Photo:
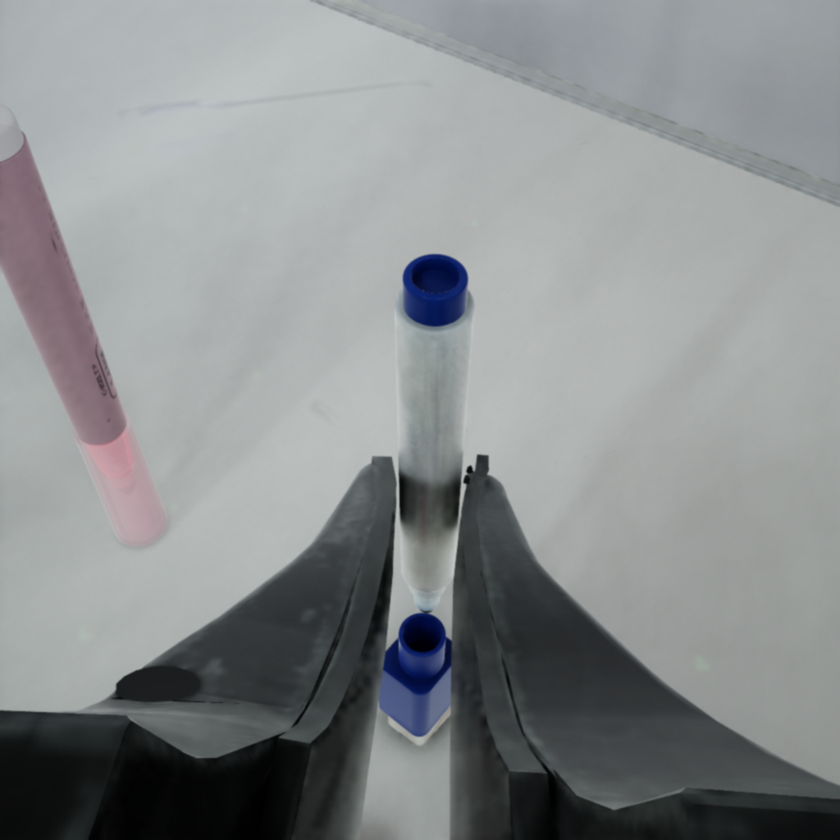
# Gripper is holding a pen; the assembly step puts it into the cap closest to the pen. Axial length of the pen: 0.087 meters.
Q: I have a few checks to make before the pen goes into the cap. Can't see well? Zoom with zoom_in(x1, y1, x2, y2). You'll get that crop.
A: zoom_in(310, 510, 490, 690)
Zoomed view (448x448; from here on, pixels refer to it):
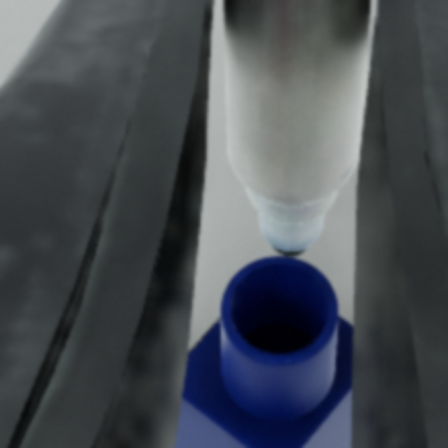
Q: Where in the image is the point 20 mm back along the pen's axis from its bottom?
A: (294, 115)
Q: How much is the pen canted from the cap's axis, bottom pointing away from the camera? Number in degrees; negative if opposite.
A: 2.2
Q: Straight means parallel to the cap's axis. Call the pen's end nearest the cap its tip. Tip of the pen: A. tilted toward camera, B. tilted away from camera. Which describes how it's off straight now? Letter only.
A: B
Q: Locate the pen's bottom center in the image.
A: (290, 243)
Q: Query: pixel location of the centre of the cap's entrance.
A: (279, 307)
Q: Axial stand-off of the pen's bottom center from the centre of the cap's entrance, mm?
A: 4.6 mm
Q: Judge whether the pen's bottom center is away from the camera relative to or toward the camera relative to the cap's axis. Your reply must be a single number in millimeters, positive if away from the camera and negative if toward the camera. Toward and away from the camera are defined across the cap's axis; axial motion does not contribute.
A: 3.0
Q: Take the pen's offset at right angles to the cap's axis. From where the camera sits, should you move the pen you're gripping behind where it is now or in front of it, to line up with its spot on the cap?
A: In front
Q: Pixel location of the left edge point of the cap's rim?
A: (230, 306)
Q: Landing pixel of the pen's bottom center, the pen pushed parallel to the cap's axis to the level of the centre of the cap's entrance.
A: (289, 272)
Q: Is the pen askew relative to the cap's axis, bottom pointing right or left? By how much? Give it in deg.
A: 0.3° right
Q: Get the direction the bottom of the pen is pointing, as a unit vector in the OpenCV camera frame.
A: [-0.01, 0.60, 0.80]
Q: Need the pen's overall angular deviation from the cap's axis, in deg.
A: 2.2
